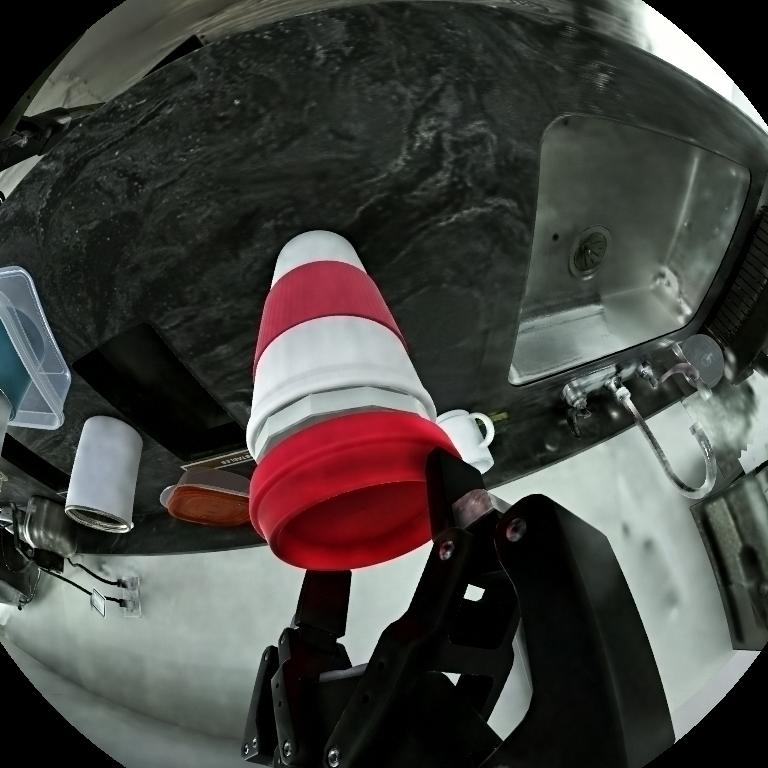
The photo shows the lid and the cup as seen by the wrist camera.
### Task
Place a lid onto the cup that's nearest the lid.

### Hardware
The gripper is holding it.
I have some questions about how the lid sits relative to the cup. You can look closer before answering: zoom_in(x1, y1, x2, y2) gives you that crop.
zoom_in(180, 270, 570, 660)
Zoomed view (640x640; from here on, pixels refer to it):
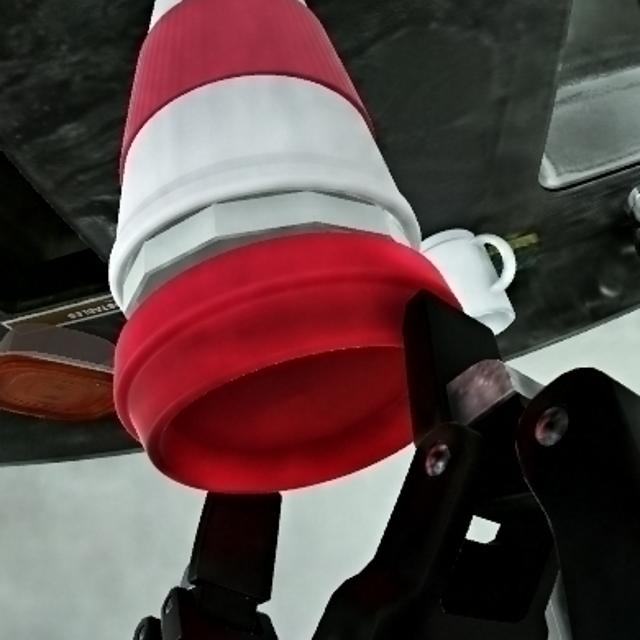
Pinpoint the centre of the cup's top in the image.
(274, 311)
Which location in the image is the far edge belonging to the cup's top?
(285, 361)
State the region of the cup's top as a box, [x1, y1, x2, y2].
[126, 223, 415, 365]
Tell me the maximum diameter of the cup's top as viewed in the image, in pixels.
295 px
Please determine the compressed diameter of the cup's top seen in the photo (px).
133 px
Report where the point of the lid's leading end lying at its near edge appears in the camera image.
(264, 239)
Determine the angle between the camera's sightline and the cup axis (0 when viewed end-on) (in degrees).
64 degrees
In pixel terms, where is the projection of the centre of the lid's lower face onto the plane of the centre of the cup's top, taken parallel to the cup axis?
(279, 310)
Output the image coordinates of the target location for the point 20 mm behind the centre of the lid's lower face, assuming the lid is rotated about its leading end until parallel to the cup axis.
(304, 430)
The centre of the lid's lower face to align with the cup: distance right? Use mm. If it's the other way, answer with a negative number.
-1
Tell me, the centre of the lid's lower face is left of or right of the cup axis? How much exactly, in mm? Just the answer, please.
Right, 1 mm
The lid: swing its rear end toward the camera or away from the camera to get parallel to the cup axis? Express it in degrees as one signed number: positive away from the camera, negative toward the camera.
12
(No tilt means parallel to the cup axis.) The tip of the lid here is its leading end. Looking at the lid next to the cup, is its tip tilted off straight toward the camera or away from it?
Its tip is tilted off away from the camera.
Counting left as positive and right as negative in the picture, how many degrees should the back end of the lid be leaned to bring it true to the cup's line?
4°
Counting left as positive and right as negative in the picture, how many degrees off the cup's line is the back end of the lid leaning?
-4°
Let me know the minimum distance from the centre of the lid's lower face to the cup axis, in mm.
1 mm
